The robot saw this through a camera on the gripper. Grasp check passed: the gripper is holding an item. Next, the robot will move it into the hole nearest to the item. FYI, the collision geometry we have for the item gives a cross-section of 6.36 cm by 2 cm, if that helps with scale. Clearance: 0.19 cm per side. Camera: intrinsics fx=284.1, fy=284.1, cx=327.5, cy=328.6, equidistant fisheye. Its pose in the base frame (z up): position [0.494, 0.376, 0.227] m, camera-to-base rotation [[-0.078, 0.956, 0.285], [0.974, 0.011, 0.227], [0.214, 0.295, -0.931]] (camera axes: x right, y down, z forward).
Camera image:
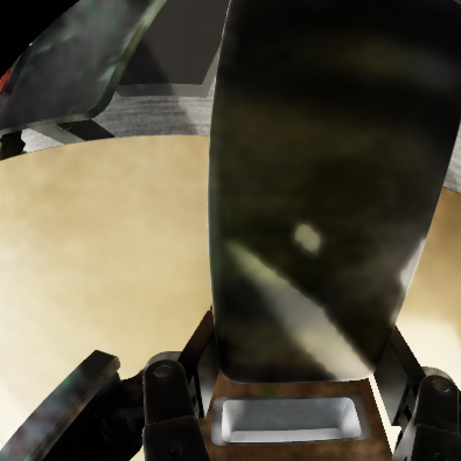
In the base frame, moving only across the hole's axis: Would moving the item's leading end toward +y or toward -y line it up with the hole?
-y
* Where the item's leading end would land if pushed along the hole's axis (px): (292, 405)
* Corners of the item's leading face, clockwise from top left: (234, 351), (353, 350), (363, 382), (232, 385)
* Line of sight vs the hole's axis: 31 degrees
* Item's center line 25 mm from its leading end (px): (303, 322)

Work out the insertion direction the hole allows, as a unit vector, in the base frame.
[0.91, 0.00, -0.41]
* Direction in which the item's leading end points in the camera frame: [-0.16, 0.73, 0.66]

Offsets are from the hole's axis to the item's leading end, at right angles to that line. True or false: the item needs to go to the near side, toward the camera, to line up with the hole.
True
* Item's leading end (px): (297, 366)

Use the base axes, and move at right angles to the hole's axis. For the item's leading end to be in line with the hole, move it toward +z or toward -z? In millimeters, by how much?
+z, 7.7 mm
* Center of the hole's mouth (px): (291, 419)

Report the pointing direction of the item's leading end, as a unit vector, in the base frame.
[0.90, 0.00, -0.43]

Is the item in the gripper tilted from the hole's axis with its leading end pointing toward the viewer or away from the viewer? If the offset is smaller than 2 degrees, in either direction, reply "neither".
neither
